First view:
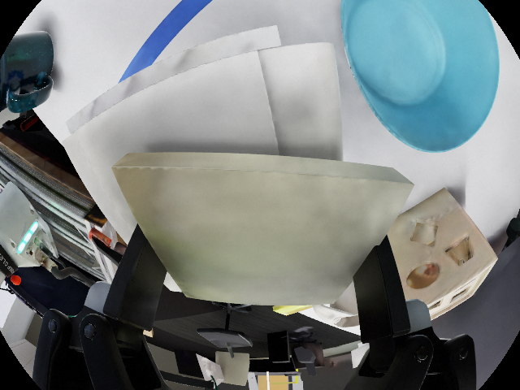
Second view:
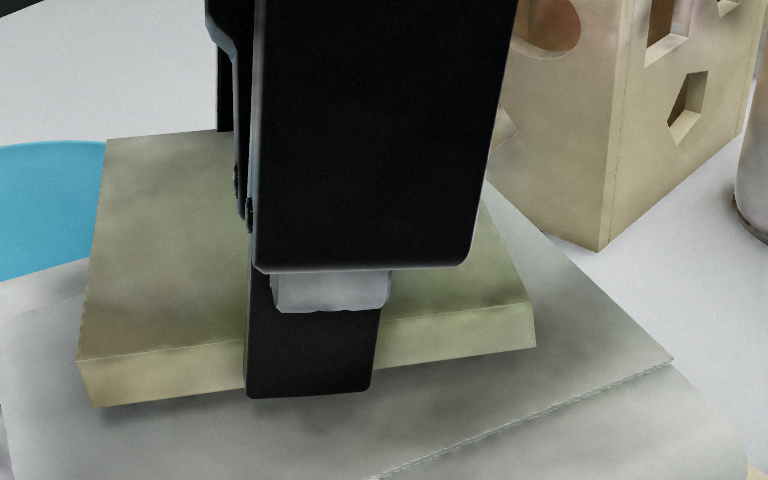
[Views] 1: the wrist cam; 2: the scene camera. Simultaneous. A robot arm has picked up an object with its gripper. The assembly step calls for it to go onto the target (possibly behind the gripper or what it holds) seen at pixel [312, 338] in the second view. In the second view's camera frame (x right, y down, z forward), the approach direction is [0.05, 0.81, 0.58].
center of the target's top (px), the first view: [201, 235]
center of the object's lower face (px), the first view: [259, 247]
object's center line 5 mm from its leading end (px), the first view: [258, 258]
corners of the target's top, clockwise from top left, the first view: [71, 132], [258, 47], [301, 292], [189, 295]
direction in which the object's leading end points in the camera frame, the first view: [0.03, -0.64, 0.77]
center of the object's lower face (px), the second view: [301, 252]
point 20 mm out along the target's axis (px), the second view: [302, 253]
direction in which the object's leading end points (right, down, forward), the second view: [0.00, 0.83, 0.57]
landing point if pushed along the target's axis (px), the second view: [302, 266]
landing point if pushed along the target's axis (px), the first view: [259, 240]

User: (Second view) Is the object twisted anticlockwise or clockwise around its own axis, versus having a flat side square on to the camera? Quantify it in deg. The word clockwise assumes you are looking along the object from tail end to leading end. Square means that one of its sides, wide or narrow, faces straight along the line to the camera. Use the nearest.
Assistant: anticlockwise, 5 deg

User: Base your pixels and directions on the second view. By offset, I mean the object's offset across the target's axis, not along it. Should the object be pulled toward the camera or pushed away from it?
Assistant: pulled

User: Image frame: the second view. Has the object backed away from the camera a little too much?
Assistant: Yes

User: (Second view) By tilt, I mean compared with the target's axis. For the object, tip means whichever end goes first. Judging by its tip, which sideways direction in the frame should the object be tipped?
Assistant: Right

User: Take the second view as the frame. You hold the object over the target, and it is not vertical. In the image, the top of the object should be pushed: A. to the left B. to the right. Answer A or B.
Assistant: A

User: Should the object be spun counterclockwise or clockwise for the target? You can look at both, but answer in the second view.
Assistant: Counterclockwise

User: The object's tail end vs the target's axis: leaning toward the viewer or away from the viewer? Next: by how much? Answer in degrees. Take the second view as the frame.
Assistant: 0 deg
